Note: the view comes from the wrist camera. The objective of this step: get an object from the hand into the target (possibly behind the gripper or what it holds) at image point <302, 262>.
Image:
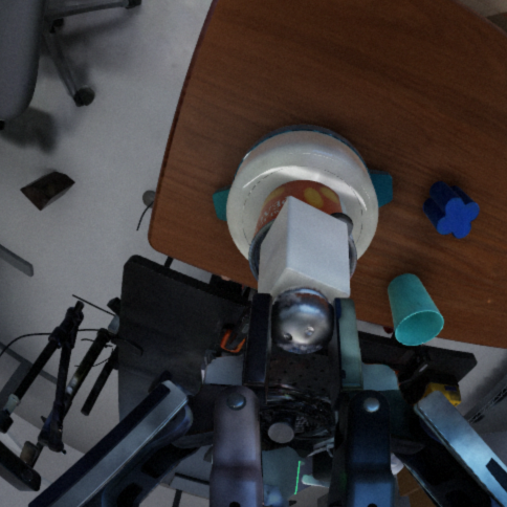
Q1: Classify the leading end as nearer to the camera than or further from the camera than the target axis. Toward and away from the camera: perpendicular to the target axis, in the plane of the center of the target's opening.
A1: nearer

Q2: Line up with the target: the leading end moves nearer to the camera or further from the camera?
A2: further

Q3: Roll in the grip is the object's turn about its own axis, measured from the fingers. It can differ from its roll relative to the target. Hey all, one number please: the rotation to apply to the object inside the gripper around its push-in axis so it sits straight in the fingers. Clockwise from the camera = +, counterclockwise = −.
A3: -24°

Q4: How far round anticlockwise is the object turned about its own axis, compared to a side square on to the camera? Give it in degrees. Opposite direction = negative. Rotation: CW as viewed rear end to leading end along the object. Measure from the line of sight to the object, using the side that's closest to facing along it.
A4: -28

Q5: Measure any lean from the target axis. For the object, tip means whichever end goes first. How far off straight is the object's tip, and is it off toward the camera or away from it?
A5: 2°, away from the camera
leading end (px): (303, 234)
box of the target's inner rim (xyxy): [254, 219, 351, 298]
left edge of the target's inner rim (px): (253, 260)
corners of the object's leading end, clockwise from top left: (289, 193), (347, 223), (315, 270), (260, 245)
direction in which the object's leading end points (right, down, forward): [0.02, -0.32, 0.95]
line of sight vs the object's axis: 28°
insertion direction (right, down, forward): [0.03, -0.35, 0.94]
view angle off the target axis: 35°
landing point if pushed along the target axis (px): (303, 229)
